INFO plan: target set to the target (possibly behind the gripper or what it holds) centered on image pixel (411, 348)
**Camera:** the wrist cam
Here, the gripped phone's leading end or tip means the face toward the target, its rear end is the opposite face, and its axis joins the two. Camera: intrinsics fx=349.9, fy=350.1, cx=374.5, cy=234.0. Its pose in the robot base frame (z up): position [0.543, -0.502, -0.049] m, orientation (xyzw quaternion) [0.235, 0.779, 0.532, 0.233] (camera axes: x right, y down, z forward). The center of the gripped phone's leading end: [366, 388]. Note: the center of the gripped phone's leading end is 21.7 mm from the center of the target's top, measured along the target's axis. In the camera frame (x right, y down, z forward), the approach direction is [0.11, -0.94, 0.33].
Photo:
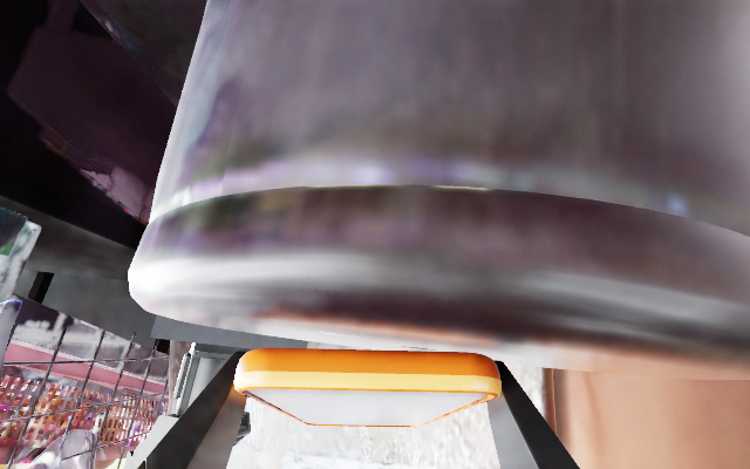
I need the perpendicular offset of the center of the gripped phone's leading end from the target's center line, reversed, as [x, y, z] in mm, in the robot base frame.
[-1.2, 35.4, 0.0]
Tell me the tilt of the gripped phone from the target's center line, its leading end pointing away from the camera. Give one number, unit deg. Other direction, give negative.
12
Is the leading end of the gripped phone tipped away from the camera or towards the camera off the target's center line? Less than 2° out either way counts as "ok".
Away
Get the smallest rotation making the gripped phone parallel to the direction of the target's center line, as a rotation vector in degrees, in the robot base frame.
[-7, 12, 0]
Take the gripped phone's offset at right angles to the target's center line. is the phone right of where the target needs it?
no
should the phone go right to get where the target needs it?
yes
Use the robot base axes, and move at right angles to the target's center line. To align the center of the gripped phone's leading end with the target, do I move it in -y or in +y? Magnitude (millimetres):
+y, 35.4 mm
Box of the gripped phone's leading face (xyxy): [236, 342, 502, 408]
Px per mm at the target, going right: 1.7
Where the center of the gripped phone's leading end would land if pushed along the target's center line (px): [371, 342]
